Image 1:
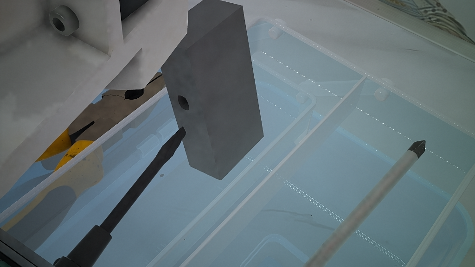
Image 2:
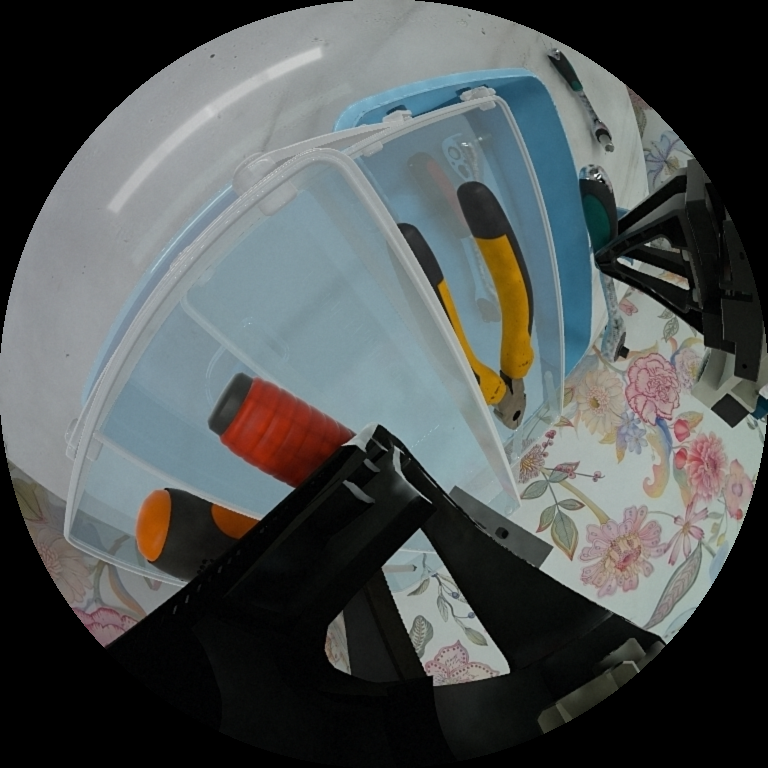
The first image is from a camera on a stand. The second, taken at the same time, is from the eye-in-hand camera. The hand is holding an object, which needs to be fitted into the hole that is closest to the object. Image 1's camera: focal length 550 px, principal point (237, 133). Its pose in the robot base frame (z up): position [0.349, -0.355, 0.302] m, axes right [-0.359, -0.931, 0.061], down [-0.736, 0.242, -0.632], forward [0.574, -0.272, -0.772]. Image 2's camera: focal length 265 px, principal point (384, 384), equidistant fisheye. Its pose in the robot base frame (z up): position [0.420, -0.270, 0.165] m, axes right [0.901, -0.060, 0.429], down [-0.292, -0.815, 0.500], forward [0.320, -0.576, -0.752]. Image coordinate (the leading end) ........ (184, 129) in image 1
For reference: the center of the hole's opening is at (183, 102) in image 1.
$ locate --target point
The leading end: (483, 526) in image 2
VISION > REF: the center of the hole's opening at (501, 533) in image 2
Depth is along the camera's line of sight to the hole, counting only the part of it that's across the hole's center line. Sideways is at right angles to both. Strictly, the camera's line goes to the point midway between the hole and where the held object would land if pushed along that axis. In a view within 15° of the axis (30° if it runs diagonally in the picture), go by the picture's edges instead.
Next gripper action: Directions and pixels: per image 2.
Swing the object's tail end 9.1° to the right and 4.7° toward the bottom of the picture, pivoting on its leading end. Move the object 8.0 mm to the right and 4.9 mm toward the bottom of the picture. Then slide it straight in.

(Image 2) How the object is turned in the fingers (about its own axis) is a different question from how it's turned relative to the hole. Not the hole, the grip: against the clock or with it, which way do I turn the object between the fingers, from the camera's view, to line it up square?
with

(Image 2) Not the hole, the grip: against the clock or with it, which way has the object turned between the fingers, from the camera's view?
against
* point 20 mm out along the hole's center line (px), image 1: (147, 134)
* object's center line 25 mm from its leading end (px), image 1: (145, 179)
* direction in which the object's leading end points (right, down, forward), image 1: [0.53, -0.73, 0.44]
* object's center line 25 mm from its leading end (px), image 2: (462, 519)
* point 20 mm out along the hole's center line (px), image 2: (495, 530)
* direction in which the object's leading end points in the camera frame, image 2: [0.65, 0.54, 0.53]
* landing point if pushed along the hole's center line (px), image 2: (485, 527)
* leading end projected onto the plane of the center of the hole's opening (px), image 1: (192, 122)

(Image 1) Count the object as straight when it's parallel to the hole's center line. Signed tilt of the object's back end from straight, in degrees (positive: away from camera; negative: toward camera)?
+4.8°

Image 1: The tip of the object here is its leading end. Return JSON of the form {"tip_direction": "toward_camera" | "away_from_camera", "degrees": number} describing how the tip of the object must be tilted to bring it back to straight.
{"tip_direction": "away_from_camera", "degrees": 4.8}
